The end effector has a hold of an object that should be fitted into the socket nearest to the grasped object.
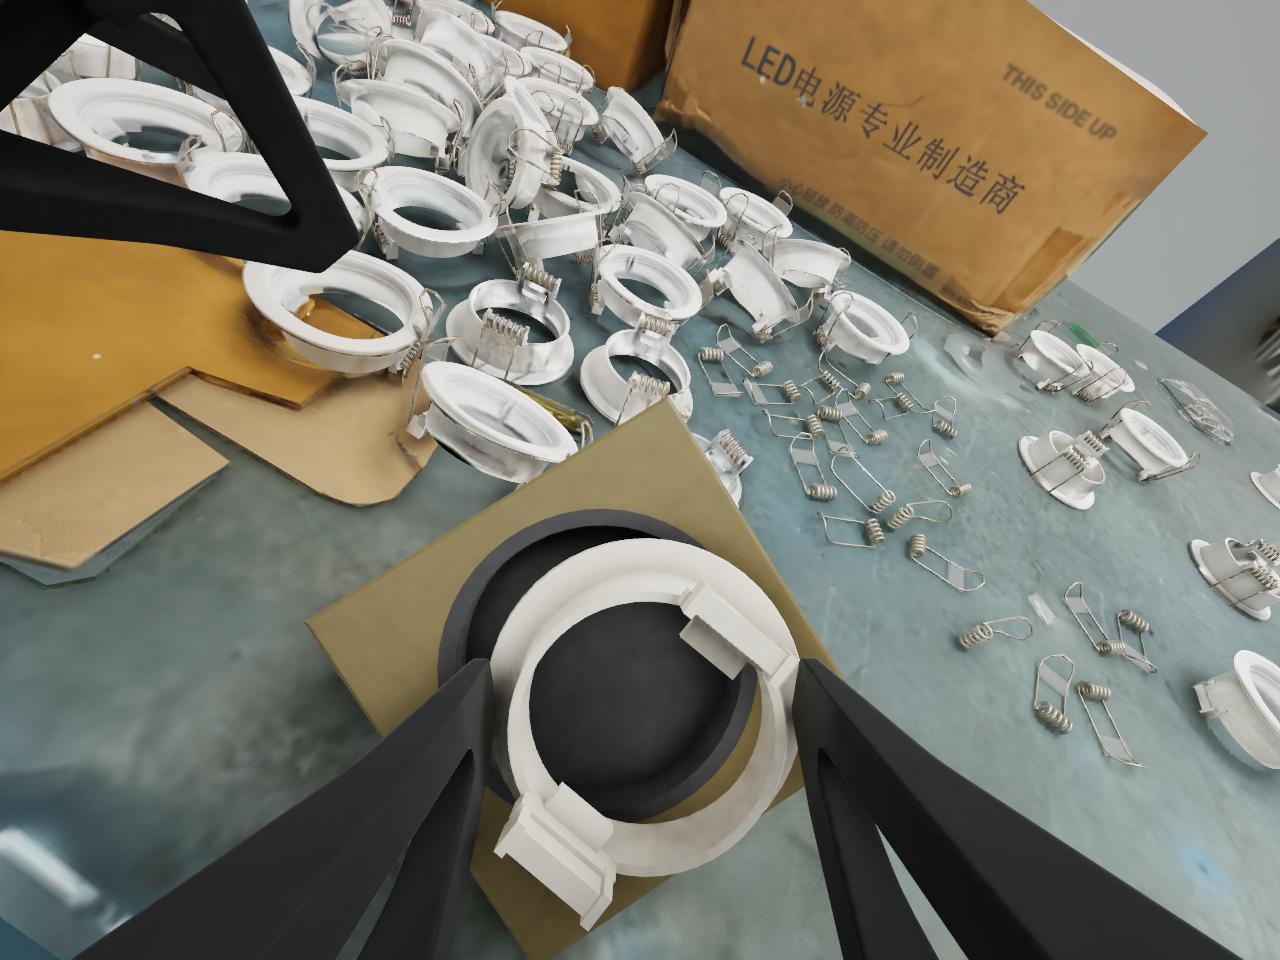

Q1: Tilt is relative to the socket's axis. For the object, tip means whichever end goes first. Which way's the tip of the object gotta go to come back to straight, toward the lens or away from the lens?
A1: Toward

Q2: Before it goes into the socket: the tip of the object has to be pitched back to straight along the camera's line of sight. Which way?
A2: Toward the lens

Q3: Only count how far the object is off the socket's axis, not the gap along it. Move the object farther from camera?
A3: No

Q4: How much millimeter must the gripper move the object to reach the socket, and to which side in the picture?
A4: 8.4 mm to the left

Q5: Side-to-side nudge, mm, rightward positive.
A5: -8.4 mm

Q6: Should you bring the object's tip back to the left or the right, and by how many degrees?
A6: The left, 3°

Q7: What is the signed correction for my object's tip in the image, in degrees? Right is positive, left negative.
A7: -3°

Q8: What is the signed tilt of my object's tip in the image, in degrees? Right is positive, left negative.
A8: 3°
